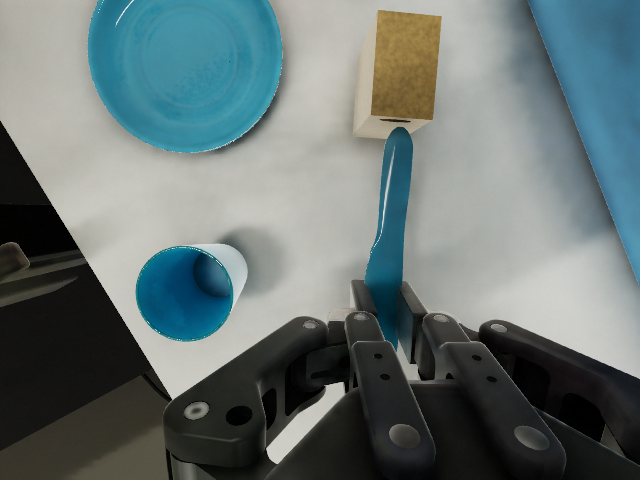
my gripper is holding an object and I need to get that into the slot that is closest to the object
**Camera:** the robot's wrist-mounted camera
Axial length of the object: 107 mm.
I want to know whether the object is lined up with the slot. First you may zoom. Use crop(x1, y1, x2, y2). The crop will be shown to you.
crop(330, 110, 460, 240)
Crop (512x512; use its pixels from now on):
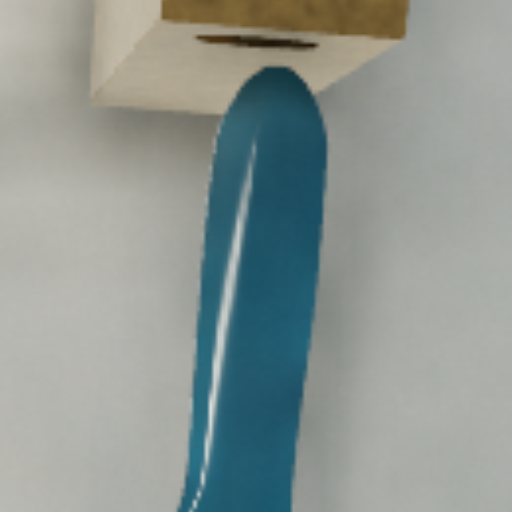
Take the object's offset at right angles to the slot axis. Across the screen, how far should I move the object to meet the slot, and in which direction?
2.5 mm to the left
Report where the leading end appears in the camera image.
[277, 68]
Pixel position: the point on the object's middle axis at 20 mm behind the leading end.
[262, 250]
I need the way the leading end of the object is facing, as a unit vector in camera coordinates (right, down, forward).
[0.07, -0.99, -0.09]
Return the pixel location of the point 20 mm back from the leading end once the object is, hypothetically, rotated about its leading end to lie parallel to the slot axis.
[263, 251]
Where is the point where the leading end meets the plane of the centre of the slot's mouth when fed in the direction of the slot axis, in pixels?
[279, 46]
